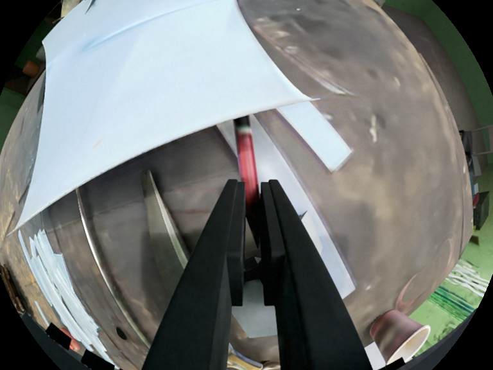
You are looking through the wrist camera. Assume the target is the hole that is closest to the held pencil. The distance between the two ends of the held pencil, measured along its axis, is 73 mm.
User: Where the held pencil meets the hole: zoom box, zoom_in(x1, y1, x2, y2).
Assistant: zoom_in(190, 160, 320, 290)
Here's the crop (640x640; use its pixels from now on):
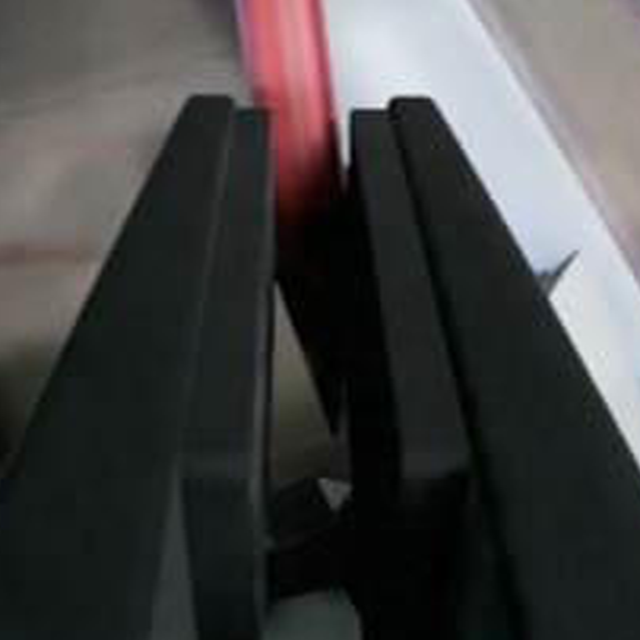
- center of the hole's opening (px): (283, 514)
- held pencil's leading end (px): (335, 436)
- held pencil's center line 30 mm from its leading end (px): (293, 102)
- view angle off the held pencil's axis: 67°
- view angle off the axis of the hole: 69°
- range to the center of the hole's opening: 7.4 cm
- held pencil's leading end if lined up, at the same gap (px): (275, 498)
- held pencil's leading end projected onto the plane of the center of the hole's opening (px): (342, 451)
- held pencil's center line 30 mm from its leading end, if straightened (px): (192, 132)

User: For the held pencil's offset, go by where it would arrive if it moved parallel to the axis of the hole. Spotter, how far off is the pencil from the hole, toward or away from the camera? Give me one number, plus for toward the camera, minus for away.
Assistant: -8.2 mm

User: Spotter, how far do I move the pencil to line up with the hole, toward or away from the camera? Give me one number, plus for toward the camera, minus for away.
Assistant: +8.2 mm

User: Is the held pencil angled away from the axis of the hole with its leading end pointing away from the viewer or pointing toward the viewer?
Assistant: away

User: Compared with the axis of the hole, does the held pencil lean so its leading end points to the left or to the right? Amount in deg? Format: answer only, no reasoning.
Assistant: left, 17°
